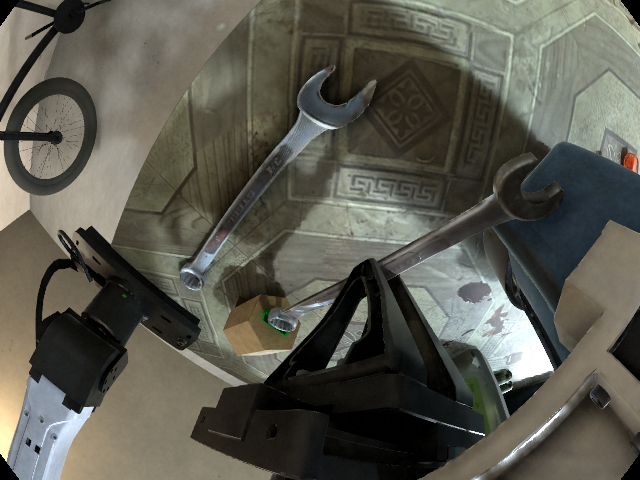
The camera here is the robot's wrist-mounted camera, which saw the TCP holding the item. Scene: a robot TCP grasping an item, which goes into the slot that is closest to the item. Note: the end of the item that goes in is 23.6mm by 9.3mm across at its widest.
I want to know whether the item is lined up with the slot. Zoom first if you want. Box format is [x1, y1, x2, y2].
[230, 270, 360, 400]
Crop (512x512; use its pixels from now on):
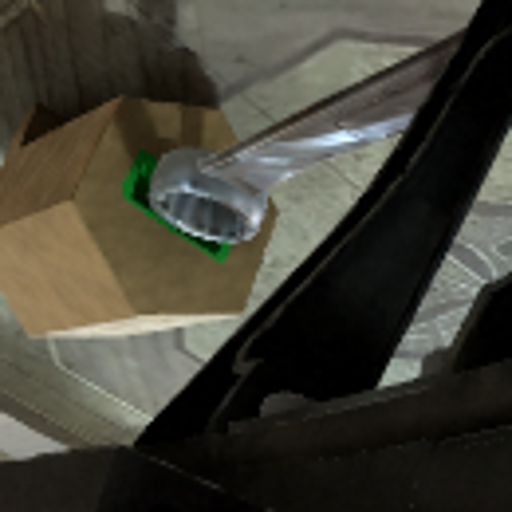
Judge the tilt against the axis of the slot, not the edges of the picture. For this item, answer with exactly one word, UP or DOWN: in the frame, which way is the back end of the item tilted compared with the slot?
UP
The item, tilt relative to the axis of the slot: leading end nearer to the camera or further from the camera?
further
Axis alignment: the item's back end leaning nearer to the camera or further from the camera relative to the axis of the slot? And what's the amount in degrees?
nearer, 3°
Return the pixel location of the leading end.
(178,207)
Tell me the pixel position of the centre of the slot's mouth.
(182,207)
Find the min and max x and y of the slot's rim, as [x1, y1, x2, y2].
[129, 156, 232, 256]
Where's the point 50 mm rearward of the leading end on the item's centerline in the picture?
(323,146)
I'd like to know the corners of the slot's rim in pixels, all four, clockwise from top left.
(146,156), (232,216), (217,256), (129,196)
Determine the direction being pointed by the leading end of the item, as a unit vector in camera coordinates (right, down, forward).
[-0.63, 0.44, 0.64]
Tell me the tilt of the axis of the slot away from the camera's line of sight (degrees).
36°
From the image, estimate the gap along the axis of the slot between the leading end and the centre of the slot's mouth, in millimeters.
3.4 mm
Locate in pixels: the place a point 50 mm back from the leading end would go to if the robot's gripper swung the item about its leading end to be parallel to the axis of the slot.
(338,151)
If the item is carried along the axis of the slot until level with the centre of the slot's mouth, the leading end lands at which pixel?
(169,210)
